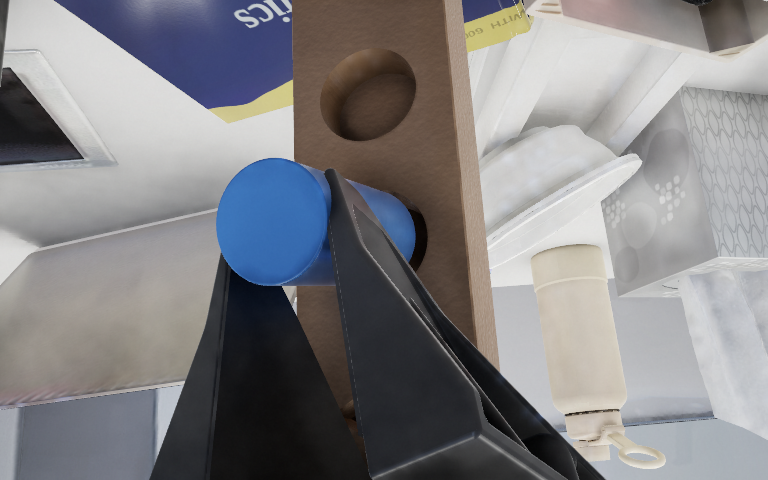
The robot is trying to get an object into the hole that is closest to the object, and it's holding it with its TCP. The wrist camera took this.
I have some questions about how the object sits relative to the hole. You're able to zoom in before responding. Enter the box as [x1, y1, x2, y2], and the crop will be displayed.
[220, 40, 480, 300]
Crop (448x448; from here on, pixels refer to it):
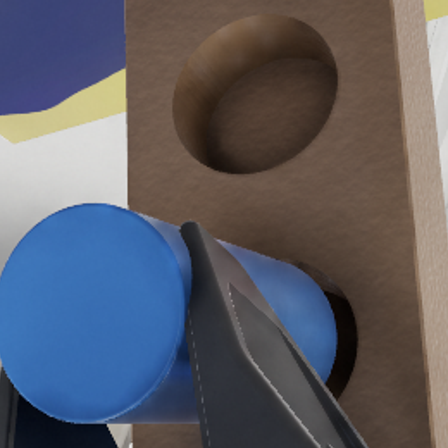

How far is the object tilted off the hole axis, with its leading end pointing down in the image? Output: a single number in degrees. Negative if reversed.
-12

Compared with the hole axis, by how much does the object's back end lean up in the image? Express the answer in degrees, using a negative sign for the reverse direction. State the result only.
-12

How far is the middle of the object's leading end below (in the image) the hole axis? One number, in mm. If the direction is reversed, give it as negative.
-0.3

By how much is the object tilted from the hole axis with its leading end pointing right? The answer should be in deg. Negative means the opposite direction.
4

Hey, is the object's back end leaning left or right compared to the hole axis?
Left
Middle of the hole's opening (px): [266, 347]
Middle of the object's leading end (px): [259, 340]
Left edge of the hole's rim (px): [179, 355]
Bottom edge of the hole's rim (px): [266, 439]
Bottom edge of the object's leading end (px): [266, 423]
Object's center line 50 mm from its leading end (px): [120, 318]
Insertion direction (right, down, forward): [0.32, 0.27, 0.91]
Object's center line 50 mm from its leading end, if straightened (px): [139, 243]
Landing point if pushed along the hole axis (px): [266, 345]
